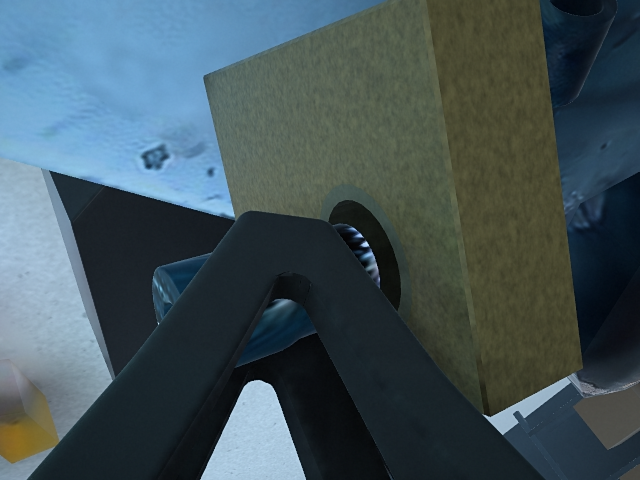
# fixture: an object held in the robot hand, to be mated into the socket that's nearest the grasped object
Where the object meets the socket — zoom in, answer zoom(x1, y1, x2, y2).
zoom(220, 140, 490, 410)
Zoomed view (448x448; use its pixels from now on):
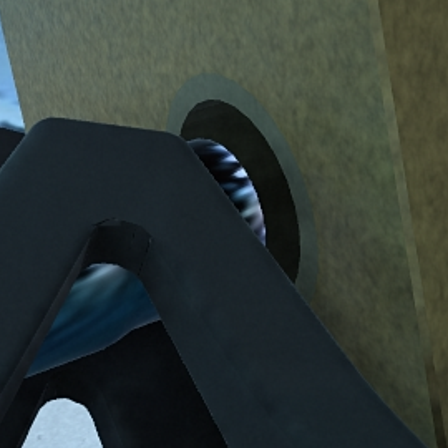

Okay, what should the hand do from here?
Tilt the object's rear end 3° further from the camera, pivoting on its leading end. Then slide it straight in.
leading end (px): [219, 213]
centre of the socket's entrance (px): [234, 204]
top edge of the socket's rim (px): [198, 102]
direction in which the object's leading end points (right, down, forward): [0.84, -0.23, 0.49]
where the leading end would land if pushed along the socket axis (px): [234, 208]
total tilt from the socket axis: 4°
